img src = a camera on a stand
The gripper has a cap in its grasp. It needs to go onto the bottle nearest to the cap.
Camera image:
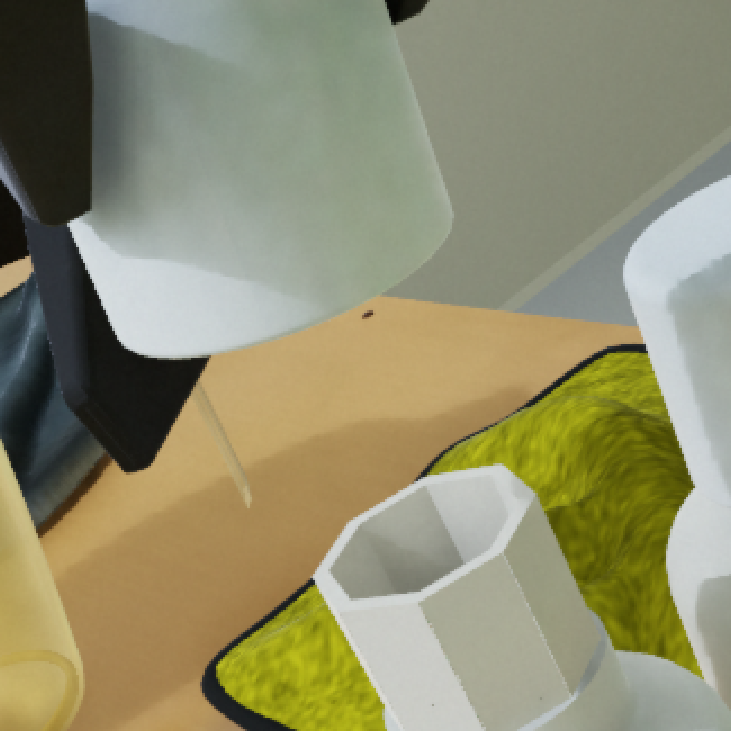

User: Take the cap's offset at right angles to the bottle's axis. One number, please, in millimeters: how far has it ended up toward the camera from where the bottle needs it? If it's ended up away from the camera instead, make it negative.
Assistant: +5.9 mm

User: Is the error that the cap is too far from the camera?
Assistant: No

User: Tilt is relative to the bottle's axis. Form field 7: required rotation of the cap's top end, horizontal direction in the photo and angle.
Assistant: Left, 6°

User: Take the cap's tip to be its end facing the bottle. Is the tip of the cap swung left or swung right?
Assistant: It's swung left.

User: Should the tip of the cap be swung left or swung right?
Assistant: It should be swung right.
